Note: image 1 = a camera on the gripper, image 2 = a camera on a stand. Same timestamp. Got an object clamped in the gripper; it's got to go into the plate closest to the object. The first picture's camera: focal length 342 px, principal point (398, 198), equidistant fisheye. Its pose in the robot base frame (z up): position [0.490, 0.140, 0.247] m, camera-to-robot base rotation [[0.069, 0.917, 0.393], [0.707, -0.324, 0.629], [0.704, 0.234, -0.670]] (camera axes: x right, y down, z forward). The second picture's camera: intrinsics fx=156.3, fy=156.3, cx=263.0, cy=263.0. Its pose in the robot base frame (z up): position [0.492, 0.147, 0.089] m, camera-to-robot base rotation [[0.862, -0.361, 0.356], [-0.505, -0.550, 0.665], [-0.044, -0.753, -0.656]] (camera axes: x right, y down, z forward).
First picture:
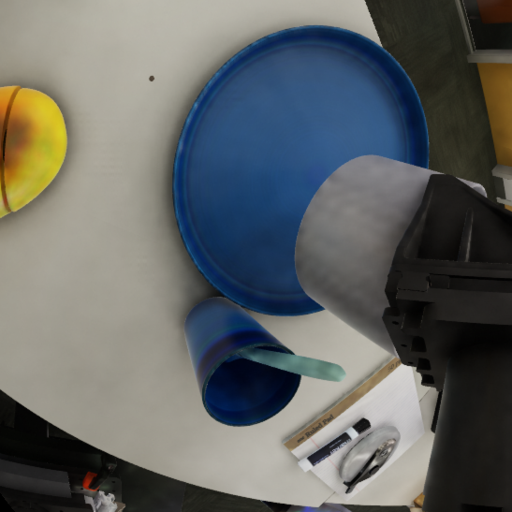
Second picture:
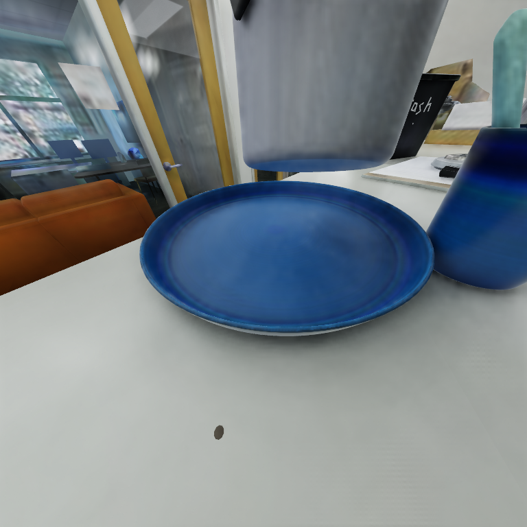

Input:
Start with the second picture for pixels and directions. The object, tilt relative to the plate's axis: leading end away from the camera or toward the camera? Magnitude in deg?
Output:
toward, 14.7 degrees
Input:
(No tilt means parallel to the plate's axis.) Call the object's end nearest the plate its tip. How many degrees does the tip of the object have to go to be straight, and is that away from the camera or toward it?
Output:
14.7°, away from the camera
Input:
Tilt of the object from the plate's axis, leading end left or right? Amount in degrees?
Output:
left, 0.7 degrees
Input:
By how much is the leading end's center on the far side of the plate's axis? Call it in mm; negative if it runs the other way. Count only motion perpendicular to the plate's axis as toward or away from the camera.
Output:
8.5
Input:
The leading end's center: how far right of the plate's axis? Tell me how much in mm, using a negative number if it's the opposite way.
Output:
27.7
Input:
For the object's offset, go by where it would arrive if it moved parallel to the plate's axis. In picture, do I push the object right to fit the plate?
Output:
No
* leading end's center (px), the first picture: (349, 229)
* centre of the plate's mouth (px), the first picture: (327, 180)
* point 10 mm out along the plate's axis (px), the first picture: (334, 182)
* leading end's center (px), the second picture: (309, 167)
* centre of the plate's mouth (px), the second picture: (276, 213)
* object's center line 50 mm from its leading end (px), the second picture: (319, 87)
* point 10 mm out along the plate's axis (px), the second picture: (276, 203)
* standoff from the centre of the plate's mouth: 38.3 mm
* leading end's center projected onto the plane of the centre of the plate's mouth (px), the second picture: (303, 210)
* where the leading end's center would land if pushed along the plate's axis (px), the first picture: (321, 214)
